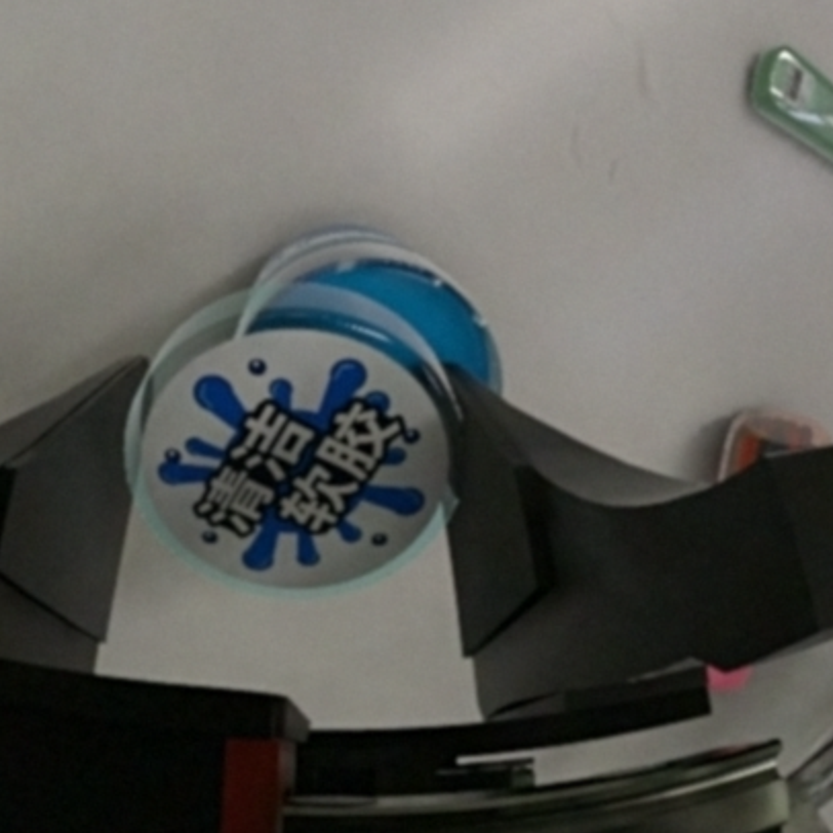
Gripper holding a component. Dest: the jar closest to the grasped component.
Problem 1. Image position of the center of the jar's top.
(369,399)
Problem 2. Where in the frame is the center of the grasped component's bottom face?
(296,434)
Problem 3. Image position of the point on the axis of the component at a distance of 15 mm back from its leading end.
(294,473)
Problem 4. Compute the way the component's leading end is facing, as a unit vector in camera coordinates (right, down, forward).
[0.02, -0.30, 0.95]
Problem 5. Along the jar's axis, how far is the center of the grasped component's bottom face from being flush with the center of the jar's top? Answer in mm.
12 mm
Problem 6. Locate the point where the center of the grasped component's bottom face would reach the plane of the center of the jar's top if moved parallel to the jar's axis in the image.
(296,412)
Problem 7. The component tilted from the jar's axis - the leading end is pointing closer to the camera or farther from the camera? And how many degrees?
Closer, 5°
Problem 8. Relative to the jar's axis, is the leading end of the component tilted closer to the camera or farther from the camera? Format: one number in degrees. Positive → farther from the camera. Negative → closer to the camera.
-5
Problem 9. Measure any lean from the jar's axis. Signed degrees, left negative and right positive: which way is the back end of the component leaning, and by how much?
-2°
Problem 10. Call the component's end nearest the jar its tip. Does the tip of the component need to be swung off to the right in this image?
No.
